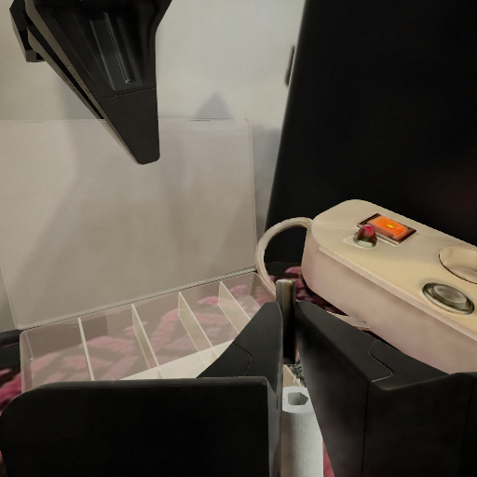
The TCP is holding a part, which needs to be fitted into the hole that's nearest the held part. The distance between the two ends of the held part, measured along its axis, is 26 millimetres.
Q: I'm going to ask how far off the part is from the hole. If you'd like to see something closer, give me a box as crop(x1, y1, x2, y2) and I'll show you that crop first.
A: crop(200, 260, 370, 430)
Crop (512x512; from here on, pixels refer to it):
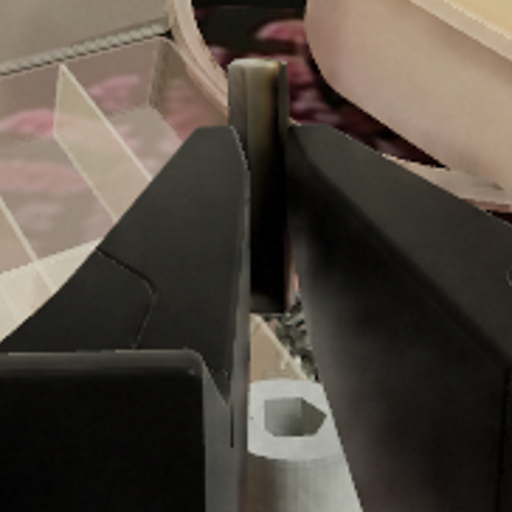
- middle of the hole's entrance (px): [288, 416]
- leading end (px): [265, 306]
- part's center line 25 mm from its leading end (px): [257, 71]
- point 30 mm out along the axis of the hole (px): [280, 137]
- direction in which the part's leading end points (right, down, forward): [0.04, 1.00, 0.00]
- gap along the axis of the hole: 11.2 mm
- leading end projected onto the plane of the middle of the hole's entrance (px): [269, 407]

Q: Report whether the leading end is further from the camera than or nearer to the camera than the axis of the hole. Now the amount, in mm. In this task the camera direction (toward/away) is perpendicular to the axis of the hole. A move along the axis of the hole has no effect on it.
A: further, 1.6 mm

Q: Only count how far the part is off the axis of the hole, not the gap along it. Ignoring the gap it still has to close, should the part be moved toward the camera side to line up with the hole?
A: Yes

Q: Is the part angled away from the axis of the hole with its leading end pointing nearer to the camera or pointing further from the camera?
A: nearer

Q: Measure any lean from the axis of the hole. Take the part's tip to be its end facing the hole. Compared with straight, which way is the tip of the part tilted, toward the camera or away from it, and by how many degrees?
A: Toward the camera, 5°
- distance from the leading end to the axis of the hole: 2.6 mm
